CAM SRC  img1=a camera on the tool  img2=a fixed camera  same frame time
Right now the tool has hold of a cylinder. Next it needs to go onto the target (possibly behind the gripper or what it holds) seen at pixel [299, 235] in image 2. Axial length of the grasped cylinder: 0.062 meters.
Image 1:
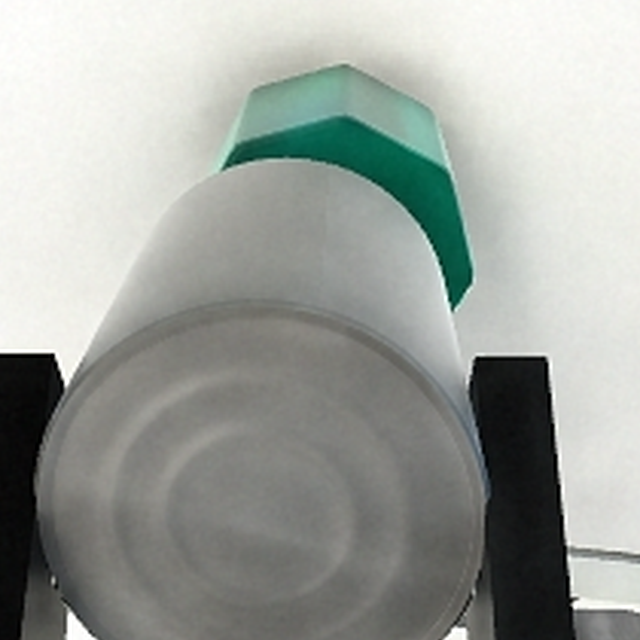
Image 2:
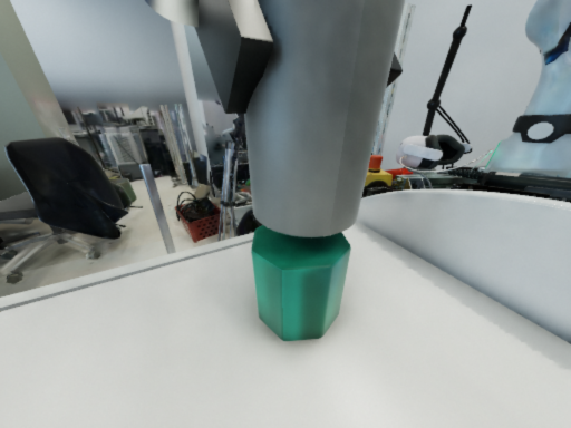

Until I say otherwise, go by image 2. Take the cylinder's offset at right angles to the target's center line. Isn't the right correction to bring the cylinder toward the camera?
Yes
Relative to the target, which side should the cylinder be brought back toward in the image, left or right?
Left
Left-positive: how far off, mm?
-1.6 mm
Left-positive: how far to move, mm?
1.6 mm
